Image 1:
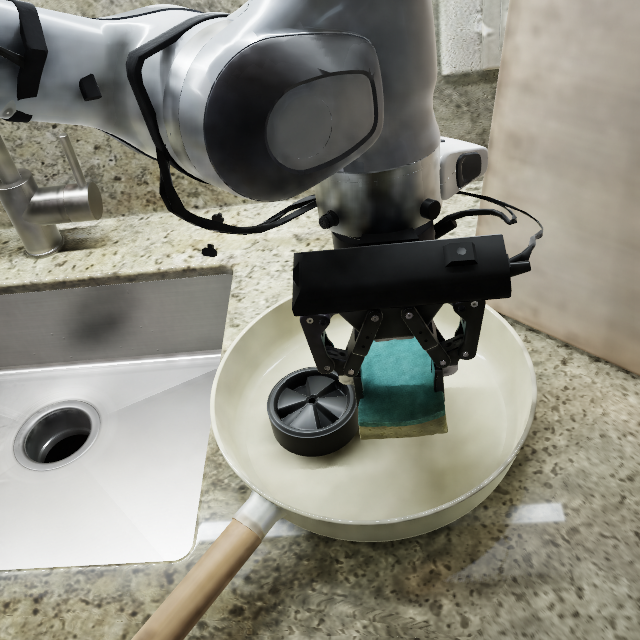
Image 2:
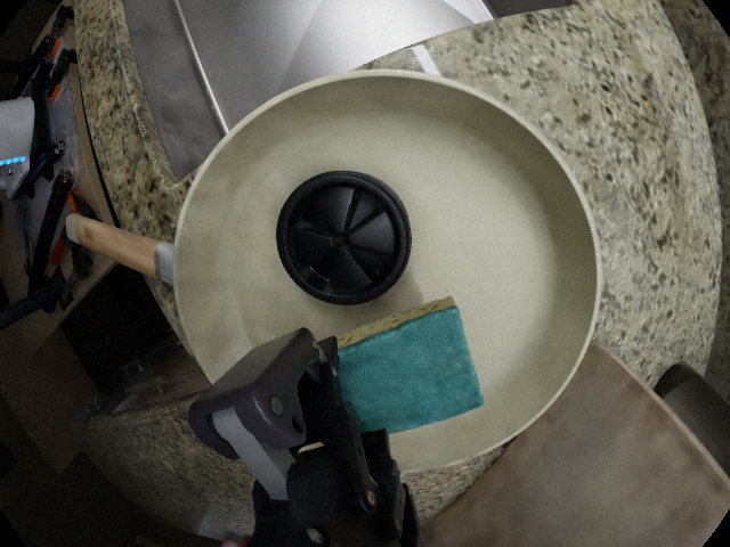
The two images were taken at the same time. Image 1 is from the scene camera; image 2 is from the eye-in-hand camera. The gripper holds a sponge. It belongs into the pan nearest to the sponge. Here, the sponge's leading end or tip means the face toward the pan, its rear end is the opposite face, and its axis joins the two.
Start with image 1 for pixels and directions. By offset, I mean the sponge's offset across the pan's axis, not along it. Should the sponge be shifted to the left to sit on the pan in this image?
Yes

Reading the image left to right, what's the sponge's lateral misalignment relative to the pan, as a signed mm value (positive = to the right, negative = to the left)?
+25.8 mm

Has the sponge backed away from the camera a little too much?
No
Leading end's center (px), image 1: (398, 384)
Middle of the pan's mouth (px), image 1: (368, 379)
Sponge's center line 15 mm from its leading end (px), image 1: (397, 373)
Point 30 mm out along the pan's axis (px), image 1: (366, 356)
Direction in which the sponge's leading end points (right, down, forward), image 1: [0.13, 0.72, 0.68]
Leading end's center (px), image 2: (377, 374)
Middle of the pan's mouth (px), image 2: (376, 333)
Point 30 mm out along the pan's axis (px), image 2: (371, 363)
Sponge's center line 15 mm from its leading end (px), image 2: (375, 389)
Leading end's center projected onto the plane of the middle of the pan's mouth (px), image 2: (377, 372)
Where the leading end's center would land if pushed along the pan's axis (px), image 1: (399, 386)
